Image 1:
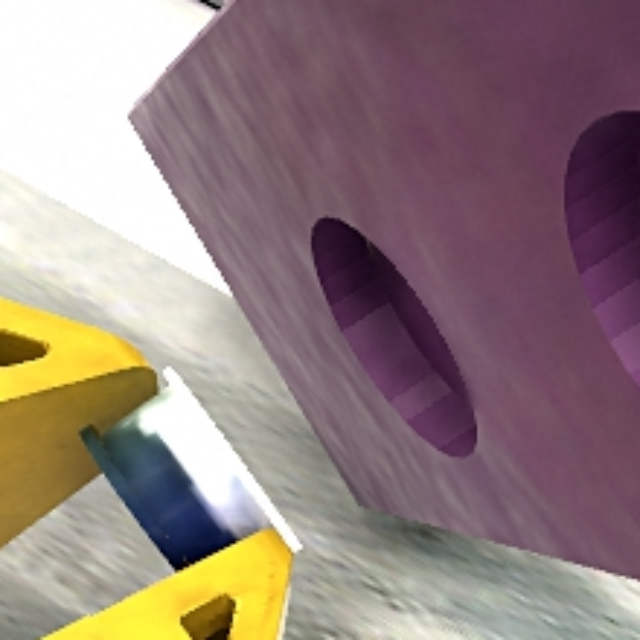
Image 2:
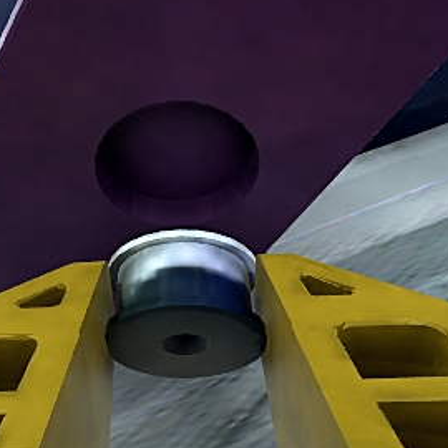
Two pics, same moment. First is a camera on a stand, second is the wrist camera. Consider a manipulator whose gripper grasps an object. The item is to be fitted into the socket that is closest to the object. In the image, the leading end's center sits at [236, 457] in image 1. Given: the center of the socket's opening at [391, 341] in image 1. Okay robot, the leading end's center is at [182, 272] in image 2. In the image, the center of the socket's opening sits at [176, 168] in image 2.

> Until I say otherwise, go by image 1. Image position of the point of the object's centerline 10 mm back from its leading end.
[154, 517]

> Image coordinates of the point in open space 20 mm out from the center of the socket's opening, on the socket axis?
[225, 448]

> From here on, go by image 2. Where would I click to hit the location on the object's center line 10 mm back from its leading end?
[184, 339]

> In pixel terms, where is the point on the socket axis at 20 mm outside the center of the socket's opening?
[181, 261]

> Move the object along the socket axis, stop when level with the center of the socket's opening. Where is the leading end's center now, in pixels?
[178, 183]

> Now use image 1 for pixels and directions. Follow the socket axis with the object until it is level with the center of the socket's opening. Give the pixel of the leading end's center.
[391, 357]

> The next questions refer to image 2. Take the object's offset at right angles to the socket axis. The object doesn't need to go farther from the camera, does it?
No, it doesn't.

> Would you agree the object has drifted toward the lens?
No

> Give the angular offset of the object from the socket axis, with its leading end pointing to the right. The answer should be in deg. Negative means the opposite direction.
0.9

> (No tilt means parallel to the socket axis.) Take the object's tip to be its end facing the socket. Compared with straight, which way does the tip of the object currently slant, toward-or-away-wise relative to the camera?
Toward the camera

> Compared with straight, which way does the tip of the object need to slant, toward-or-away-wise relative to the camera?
Away from the camera

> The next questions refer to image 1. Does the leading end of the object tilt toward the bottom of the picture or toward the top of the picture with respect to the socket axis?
up

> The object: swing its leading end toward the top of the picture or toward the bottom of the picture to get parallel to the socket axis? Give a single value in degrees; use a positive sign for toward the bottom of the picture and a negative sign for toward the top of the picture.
2.7
